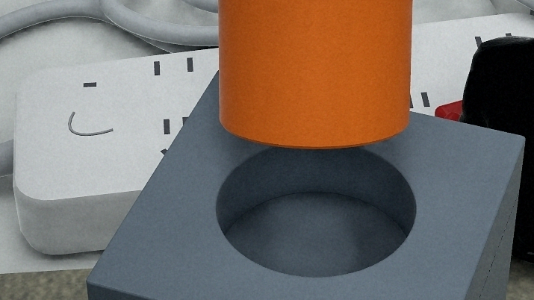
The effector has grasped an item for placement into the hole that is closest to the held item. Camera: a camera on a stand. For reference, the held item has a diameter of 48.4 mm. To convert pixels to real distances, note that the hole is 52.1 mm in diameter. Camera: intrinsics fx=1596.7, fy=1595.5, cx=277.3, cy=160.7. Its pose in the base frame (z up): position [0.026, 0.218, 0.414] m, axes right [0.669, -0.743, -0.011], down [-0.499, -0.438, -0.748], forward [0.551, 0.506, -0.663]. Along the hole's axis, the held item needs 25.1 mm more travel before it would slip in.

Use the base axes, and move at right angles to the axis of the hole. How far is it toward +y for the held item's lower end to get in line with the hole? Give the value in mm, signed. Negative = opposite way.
-4
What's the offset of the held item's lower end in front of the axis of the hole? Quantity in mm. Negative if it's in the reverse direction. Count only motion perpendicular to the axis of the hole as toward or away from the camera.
-5
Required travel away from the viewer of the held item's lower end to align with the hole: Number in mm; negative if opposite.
-5
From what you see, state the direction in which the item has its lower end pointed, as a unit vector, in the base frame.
[-0.30, -0.26, -0.92]
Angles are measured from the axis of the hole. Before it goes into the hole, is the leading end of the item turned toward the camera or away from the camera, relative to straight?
toward
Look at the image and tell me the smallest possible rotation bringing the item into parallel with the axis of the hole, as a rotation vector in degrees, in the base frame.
[15, -18, 0]
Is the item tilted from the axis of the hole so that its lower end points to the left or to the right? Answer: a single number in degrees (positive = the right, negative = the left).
0
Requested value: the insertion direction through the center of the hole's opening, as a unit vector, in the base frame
[0.00, 0.00, -1.00]
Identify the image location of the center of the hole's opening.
(316, 205)
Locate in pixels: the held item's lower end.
(314, 120)
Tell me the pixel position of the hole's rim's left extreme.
(215, 204)
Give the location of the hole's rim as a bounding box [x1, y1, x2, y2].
[217, 140, 415, 276]
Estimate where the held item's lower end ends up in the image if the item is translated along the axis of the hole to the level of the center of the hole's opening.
(313, 192)
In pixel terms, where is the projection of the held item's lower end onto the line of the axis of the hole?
(316, 132)
